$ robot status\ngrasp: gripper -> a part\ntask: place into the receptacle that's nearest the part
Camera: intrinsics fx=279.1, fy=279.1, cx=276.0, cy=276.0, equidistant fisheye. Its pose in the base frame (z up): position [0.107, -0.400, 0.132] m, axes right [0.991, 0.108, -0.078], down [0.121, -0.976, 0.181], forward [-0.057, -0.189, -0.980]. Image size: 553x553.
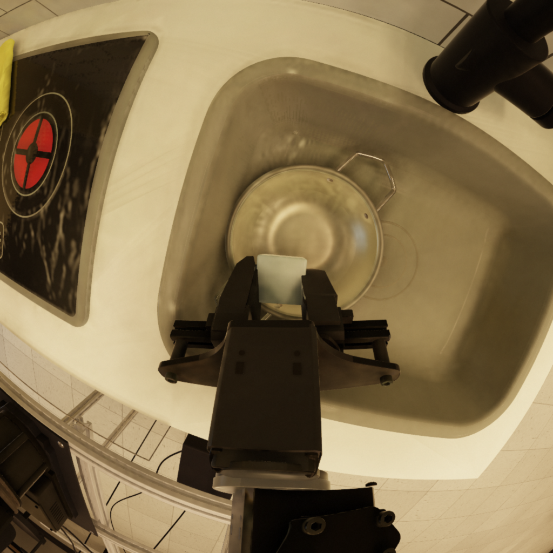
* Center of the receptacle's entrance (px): (304,244)
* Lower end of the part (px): (282,275)
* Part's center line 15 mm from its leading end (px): (281,278)
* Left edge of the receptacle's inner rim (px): (229,243)
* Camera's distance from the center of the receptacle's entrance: 16.9 cm
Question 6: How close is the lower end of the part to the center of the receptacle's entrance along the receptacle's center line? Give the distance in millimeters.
Can't tell exactly when looking along the axis: roughly 4 to 22 mm. A look from the side would settle it.
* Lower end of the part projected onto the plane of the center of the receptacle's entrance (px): (283,272)
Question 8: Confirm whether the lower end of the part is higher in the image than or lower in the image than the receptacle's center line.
Lower
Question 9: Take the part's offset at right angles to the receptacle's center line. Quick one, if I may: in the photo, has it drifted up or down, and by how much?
Down, 17.8 mm
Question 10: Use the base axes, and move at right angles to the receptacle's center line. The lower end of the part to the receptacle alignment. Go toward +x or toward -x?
+x
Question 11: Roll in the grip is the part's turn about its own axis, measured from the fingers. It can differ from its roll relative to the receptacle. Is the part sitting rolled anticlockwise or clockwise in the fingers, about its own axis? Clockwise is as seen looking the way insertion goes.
Clockwise
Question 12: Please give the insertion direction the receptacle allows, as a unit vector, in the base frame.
[0.00, 0.00, -1.00]
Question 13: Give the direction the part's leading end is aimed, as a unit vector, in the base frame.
[-0.01, -0.07, -1.00]
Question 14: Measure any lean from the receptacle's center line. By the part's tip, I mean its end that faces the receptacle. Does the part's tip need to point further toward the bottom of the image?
No
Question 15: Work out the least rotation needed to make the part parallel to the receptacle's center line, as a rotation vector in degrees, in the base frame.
[4, -1, 0]
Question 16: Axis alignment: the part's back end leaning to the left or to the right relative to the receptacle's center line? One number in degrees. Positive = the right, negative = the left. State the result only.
1
